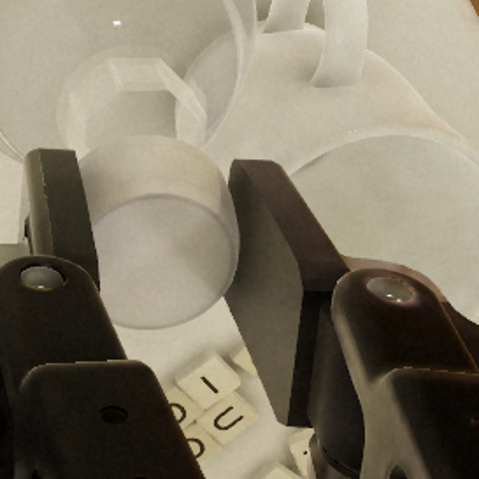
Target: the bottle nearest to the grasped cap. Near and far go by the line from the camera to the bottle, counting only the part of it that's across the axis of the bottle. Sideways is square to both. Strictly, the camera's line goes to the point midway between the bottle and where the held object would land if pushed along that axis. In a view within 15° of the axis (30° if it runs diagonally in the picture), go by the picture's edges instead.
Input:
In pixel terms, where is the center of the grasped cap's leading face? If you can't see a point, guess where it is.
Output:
(141, 212)
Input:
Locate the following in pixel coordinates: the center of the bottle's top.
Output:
(141, 141)
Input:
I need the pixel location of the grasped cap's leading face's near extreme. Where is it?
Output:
(113, 140)
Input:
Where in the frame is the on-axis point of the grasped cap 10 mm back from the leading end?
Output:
(150, 251)
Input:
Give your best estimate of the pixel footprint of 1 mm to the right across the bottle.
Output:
6.2
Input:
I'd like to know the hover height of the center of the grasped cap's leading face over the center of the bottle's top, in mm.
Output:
9 mm
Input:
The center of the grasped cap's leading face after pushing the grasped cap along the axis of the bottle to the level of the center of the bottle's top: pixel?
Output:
(130, 181)
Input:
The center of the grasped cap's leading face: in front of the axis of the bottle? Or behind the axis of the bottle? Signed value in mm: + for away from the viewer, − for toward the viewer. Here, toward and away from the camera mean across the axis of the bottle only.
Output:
6
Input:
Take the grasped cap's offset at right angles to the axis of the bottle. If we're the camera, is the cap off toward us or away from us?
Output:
away from us
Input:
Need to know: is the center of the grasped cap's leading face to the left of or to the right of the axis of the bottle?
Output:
Left
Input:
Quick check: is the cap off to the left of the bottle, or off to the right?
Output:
It's off to the left.
